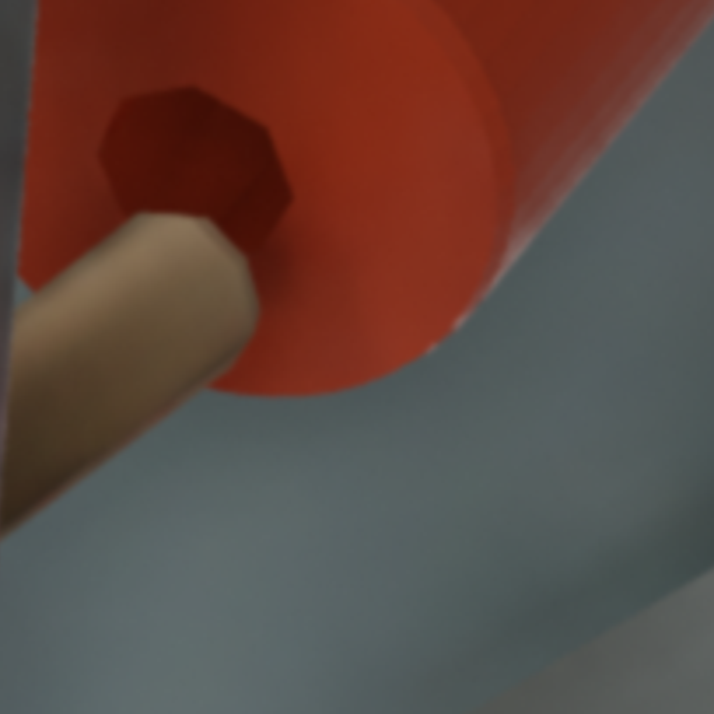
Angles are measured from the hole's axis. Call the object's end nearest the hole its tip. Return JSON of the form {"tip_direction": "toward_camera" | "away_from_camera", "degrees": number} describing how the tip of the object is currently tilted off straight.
{"tip_direction": "toward_camera", "degrees": 7}
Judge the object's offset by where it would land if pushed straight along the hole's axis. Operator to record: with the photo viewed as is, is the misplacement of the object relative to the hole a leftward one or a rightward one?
Rightward
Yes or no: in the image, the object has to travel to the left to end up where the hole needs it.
Yes
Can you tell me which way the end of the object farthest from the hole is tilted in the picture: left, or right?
Left
